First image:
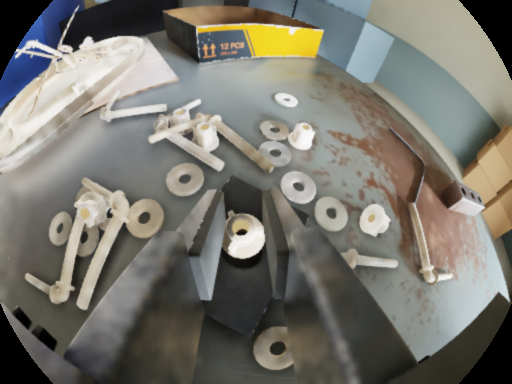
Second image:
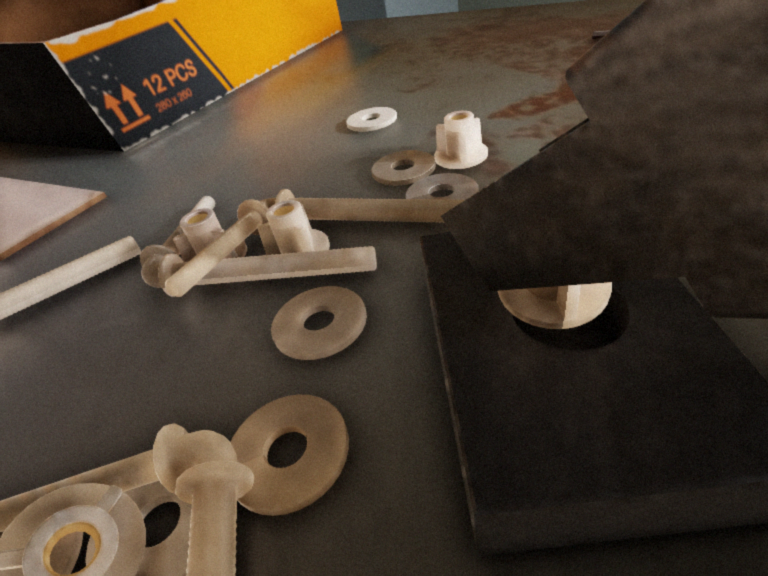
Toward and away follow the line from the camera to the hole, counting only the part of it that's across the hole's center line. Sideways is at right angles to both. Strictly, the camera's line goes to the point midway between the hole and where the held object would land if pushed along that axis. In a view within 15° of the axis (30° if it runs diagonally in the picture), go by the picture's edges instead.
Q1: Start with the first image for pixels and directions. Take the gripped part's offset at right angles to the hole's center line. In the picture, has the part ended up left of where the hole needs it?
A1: Yes
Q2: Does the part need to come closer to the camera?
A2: Yes.
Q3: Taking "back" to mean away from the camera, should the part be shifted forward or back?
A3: forward
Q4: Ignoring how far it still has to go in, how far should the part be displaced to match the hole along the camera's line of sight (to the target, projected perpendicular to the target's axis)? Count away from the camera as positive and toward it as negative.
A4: -4 mm
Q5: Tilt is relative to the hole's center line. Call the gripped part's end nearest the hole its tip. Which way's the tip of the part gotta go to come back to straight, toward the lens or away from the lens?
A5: Toward
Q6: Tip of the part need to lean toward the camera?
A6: Yes
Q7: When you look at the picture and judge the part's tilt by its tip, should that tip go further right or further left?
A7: The tip should go further left.
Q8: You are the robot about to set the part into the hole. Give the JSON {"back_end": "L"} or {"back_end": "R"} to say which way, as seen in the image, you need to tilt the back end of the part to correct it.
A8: {"back_end": "R"}
